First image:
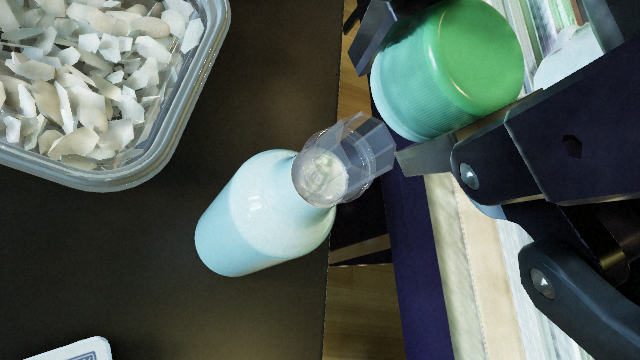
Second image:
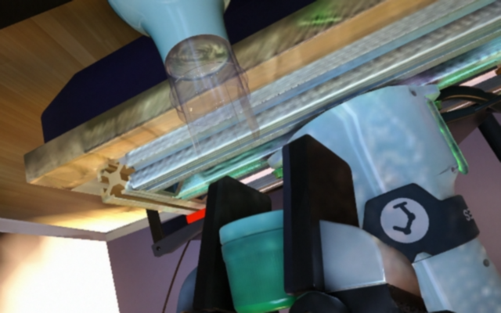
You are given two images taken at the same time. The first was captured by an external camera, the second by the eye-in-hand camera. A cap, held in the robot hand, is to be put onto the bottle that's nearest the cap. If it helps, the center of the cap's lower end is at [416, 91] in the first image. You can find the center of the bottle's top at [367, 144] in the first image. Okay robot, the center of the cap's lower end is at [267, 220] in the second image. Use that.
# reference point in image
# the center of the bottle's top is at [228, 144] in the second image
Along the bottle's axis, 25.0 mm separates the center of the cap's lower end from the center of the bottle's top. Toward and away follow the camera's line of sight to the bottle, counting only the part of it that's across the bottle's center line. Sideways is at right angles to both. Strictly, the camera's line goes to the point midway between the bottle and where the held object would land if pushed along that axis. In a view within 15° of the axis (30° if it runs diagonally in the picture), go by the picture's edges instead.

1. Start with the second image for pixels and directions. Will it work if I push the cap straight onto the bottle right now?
Not yet. Tilt the cap's back end 8° to the right, pivoting on its leading end. Move the cap 3.0 mm to the left and 1.9 mm away from the viewer. Then push it straight on.
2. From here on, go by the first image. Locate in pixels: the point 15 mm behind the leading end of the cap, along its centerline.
[461, 63]
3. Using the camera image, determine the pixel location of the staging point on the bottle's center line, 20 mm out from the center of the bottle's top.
[409, 113]
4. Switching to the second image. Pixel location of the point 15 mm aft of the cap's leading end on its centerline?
[279, 279]
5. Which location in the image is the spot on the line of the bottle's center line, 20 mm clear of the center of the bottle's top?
[250, 207]
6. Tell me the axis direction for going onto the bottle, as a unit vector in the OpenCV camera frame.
[-0.33, -0.89, 0.33]
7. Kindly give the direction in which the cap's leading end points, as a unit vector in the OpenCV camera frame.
[-0.20, -0.92, 0.34]
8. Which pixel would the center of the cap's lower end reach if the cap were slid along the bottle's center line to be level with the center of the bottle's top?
[237, 138]
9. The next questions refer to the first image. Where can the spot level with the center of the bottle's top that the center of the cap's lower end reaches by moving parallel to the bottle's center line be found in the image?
[362, 132]
